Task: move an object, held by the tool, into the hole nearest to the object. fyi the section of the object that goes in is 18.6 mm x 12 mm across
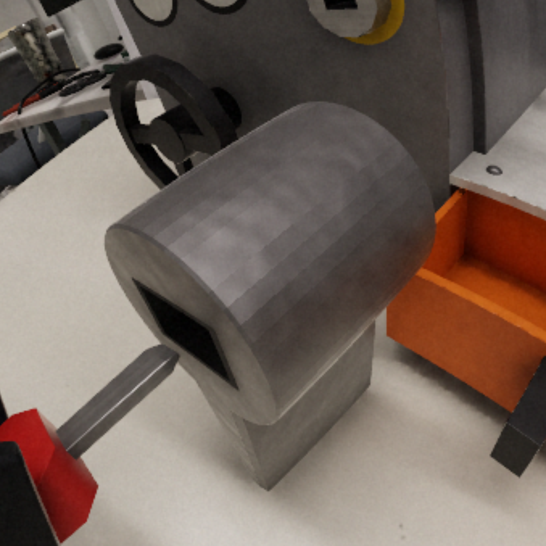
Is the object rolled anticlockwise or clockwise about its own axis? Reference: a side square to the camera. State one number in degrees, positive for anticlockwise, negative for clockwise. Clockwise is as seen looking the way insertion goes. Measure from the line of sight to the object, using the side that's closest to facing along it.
-31

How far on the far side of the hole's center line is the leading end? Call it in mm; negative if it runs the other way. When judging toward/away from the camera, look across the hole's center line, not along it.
+2.3

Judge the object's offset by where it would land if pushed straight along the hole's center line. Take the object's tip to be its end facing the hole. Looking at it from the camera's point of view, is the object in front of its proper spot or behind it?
behind

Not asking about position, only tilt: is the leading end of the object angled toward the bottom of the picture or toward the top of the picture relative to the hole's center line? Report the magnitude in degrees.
1° up

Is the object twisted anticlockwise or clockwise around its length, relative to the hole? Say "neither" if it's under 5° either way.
anticlockwise

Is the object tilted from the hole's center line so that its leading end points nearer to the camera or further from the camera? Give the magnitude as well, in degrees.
2° nearer
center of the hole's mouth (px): (183, 331)
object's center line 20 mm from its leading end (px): (89, 423)
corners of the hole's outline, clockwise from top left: (138, 285), (208, 329), (230, 382), (165, 333)
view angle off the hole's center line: 75°
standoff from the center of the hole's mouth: 3.4 mm
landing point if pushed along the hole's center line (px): (184, 338)
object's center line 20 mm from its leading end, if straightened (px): (87, 421)
